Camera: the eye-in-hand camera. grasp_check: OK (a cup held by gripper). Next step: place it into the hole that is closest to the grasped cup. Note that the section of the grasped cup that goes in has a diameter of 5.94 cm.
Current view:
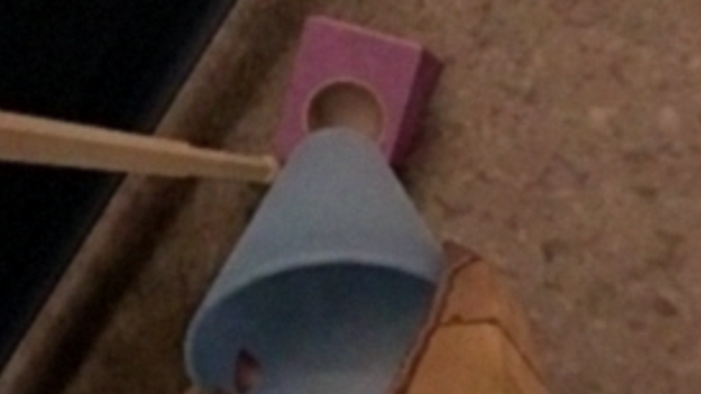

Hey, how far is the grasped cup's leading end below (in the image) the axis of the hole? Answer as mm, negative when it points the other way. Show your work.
Leading end at [336, 163], hole at [344, 119]
Gap along the axis ≈ 143.7 mm
Pushed straight in, it lands at [363, 101]
Its miss has a component of 18.5 px toward the top of the picture
Scale that way ≈ 1.26 px/mm
Offset = 18.5 / 1.26 = 14.7 mm
Answer: -14.7

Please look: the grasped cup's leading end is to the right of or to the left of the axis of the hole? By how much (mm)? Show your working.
Leading end at [336, 163], hole at [344, 119]
Gap along the axis ≈ 143.7 mm
Pushed straight in, it lands at [363, 101]
Its miss has a component of 18.3 px to the right
Scale that way ≈ 1.29 px/mm
Offset = 18.3 / 1.29 = 14.2 mm
Answer: 14.2 mm right

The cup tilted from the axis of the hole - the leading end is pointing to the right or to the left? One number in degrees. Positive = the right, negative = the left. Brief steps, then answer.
Leading end at [336, 163]
50 mm back along its center line: [336, 246]
If it were straight, that would be at [316, 211]
The difference has a component of 18.2 px to the right
At about 2.77 px/mm, that's 18.2 / 2.77 = 6.6 mm
Its back end leans asin(6.6 / 50) = 8° that way, so its leading end points to the left
Answer: -8

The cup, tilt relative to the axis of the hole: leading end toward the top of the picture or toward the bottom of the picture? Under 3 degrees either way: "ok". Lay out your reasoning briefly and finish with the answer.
Leading end at [336, 163]
50 mm back along its center line: [336, 246]
If it were straight, that would be at [316, 211]
The difference has a component of 38.2 px toward the bottom of the picture
At about 2.58 px/mm, that's 38.2 / 2.58 = 14.8 mm
Its back end leans asin(14.8 / 50) = 17° that way, so its leading end points toward the top of the picture
Answer: up
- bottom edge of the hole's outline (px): [345, 157]
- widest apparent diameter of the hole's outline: 78 px
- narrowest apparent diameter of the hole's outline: 75 px
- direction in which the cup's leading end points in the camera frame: [-0.07, -0.48, 0.87]
